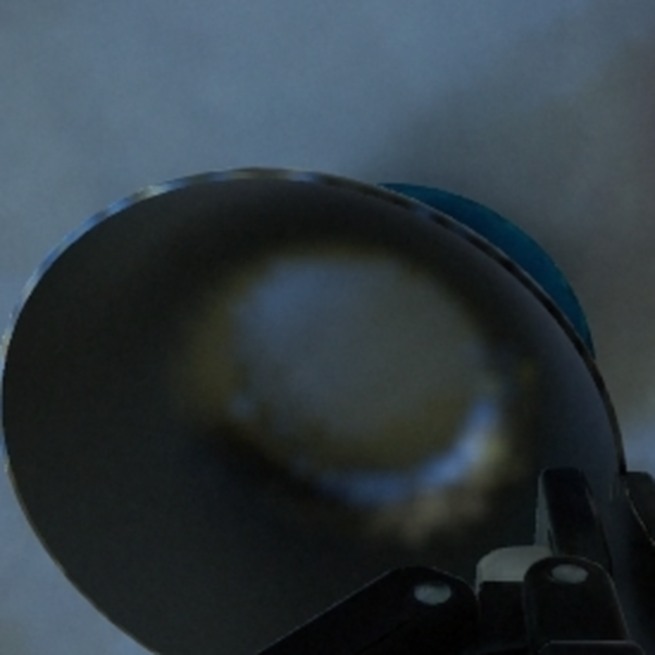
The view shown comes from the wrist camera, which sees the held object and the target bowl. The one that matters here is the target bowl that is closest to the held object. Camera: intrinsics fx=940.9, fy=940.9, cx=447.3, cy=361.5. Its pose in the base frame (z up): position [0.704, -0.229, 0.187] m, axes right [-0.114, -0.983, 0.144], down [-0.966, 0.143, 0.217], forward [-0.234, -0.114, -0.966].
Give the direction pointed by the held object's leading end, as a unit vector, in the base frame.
[0.17, -0.27, -0.95]
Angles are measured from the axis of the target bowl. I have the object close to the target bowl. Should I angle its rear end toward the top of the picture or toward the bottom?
Top
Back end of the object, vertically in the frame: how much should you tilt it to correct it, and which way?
11°, up
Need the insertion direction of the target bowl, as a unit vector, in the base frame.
[0.00, 0.00, -1.00]
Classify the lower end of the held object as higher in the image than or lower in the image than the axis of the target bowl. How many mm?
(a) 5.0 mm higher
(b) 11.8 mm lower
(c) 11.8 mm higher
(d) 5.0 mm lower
c
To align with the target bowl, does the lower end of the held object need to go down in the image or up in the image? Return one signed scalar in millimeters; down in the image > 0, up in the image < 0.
11.8
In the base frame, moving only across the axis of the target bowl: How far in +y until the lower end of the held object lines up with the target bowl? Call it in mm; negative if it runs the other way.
-11.5
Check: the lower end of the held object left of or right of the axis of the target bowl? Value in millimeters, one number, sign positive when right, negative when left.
-13.0
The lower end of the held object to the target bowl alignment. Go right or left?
Right
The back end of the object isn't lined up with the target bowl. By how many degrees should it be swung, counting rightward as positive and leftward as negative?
+14°
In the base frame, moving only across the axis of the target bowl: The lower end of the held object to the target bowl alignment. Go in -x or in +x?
-x
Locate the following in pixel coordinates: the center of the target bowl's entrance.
[396, 391]
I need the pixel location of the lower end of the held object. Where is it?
[350, 372]
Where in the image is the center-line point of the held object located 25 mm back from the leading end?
[326, 421]
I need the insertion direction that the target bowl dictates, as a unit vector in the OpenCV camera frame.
[-0.14, -0.22, 0.97]
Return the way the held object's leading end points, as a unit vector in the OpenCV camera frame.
[0.11, -0.41, 0.91]
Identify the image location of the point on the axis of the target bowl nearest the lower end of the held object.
[405, 418]
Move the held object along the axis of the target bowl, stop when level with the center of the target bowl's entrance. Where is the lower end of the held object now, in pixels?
[345, 349]
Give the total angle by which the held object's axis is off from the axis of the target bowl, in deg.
18
